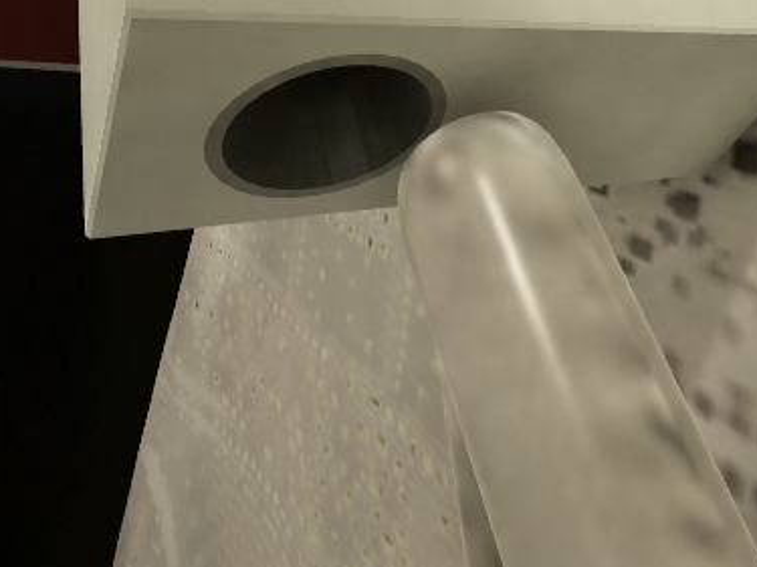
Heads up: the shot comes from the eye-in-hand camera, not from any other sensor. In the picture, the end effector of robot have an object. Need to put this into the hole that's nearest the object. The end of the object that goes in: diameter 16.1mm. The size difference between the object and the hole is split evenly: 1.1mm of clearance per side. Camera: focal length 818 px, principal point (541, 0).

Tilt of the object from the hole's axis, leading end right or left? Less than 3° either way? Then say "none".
none

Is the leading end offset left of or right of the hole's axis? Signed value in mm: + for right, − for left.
10.9

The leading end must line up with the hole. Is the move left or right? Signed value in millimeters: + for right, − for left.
-10.9

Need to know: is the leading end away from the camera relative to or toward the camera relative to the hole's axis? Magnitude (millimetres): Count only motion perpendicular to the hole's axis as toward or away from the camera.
Away, 3.8 mm

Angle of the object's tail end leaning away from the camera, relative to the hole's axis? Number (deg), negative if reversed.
1
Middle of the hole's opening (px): (331, 131)
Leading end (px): (466, 144)
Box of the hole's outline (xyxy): [221, 64, 432, 189]
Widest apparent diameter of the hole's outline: 216 px
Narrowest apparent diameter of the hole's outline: 114 px
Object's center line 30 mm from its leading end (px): (603, 494)
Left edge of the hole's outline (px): (226, 166)
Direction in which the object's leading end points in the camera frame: [-0.38, -0.73, 0.57]

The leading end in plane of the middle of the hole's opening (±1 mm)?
No
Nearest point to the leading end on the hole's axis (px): (340, 164)
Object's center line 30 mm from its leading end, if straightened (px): (595, 497)
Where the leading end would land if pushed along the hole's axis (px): (455, 114)
